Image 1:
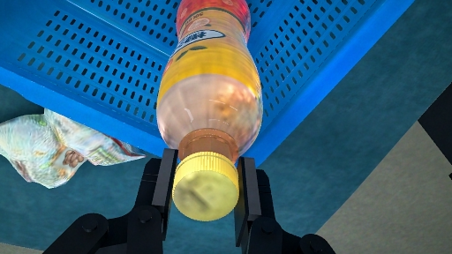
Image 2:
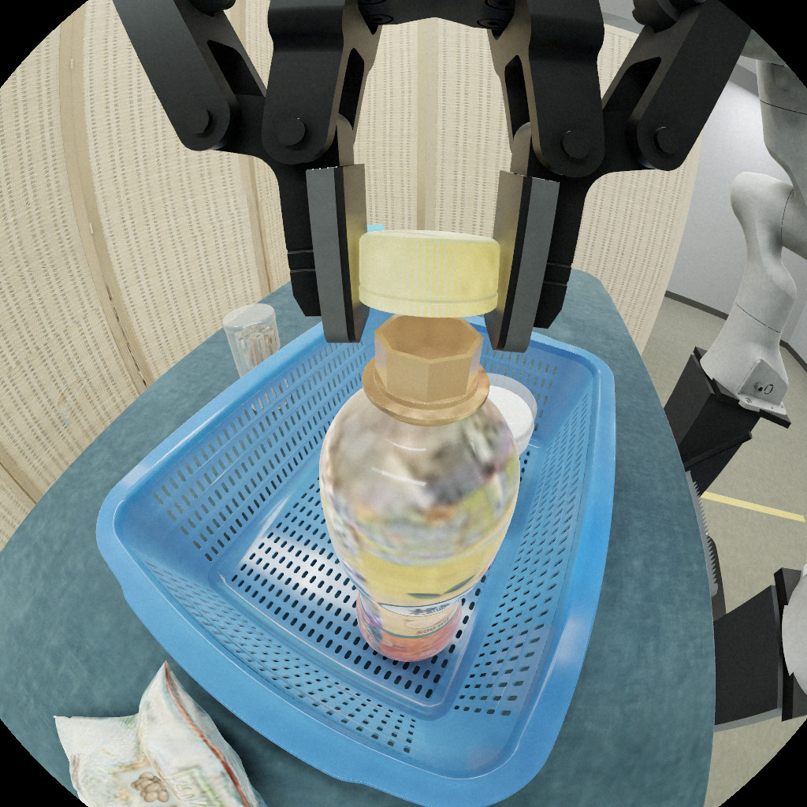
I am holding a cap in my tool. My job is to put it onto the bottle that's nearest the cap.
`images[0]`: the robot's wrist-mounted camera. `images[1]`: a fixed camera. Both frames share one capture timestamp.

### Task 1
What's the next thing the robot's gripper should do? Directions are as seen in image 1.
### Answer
Swing the cap's rear end 9° to the far side, pivoting on its leading end. Shift the cap 1.9 mm to the far side. Then guide it straight on.
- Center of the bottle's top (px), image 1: (207, 169)
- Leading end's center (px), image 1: (206, 178)
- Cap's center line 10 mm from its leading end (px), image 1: (206, 191)
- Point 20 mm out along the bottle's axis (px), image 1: (207, 200)
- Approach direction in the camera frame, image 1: [-0.03, -0.60, 0.80]
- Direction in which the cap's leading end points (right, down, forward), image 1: [-0.04, -0.47, 0.88]
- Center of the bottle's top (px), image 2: (429, 333)
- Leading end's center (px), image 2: (428, 297)
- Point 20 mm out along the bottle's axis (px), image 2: (434, 248)
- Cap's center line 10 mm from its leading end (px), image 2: (430, 253)
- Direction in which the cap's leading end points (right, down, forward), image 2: [-0.02, 0.85, 0.52]
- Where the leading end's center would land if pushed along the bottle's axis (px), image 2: (425, 329)
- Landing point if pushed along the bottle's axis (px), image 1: (206, 166)
